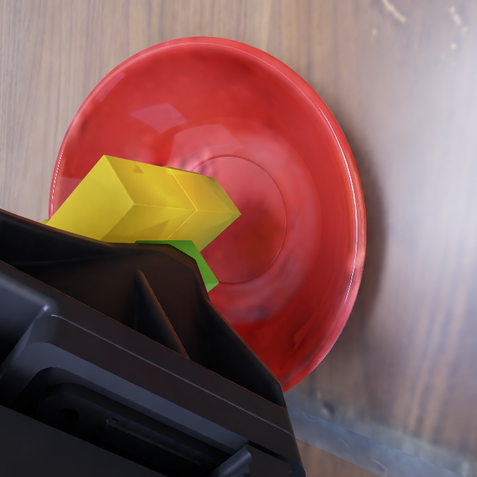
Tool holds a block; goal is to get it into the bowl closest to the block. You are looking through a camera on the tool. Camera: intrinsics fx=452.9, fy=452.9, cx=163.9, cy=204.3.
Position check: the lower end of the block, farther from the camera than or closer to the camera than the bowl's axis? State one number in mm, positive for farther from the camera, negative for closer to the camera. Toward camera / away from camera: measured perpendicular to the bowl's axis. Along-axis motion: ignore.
-6

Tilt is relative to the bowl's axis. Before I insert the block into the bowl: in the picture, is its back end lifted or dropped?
Lifted

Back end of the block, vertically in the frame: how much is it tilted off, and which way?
4.4°, up

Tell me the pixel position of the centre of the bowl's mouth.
(167, 224)

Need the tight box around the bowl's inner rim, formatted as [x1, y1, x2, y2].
[52, 46, 347, 402]

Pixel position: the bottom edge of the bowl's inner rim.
(188, 403)

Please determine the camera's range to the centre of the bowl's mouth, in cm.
20.0 cm

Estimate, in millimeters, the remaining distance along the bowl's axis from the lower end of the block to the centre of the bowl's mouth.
4 mm

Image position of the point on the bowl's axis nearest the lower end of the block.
(162, 225)

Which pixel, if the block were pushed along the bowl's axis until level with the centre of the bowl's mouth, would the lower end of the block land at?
(181, 243)
